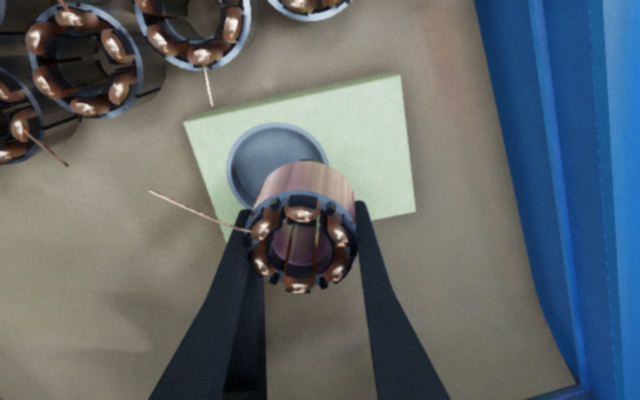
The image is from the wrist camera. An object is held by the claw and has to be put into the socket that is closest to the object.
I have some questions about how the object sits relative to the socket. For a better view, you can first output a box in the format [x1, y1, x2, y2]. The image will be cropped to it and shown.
[200, 80, 430, 310]
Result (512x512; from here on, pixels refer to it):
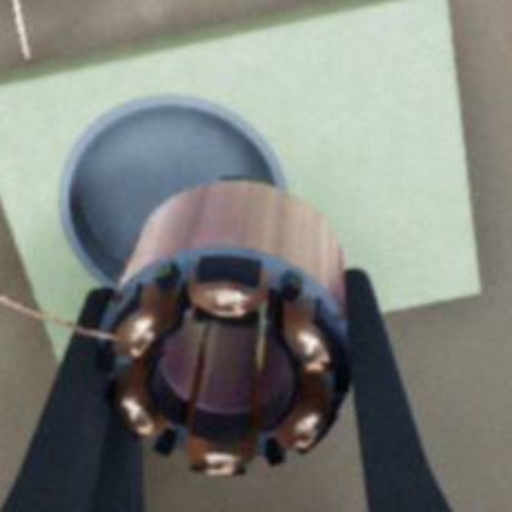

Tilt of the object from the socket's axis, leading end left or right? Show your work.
Leading end at (240, 267)
30 mm back along its center line: (224, 367)
If it were straight, that would be at (241, 354)
The difference has a component of 14.5 px left
At about 6.99 px/mm, that's 14.5 / 6.99 = 2.1 mm
Its tail end leans asin(2.1 / 30) = 4° that way, so its leading end points right
Answer: right

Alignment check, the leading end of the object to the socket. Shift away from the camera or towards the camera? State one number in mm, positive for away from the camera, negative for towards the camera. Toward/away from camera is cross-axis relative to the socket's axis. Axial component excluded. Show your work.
Leading end at (240, 267), socket at (174, 208)
Gap along the axis ≈ 14.6 mm
Pushed straight in, it lands at (240, 236)
Its miss has a component of 21.1 px away from the camera
Scale that way ≈ 4.93 px/mm
Offset = 21.1 / 4.93 = 4.3 mm
Answer: -4.3

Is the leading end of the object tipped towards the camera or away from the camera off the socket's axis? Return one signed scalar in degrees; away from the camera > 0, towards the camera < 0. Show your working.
Leading end at (240, 267)
30 mm back along its center line: (224, 367)
If it were straight, that would be at (241, 354)
The difference has a component of 15.8 px away from the camera
At about 6.08 px/mm, that's 15.8 / 6.08 = 2.6 mm
Its tail end leans asin(2.6 / 30) = 5° that way, so its leading end points towards the camera
Answer: -5

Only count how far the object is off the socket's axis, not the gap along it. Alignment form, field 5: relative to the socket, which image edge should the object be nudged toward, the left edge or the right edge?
Left edge

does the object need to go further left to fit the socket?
yes

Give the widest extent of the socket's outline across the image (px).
210 px

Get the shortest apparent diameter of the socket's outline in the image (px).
195 px

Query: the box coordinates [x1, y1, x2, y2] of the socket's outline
[69, 105, 278, 301]

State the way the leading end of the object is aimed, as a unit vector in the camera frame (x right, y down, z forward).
[0.05, -0.48, 0.88]

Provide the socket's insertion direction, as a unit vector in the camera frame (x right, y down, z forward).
[-0.03, -0.41, 0.91]
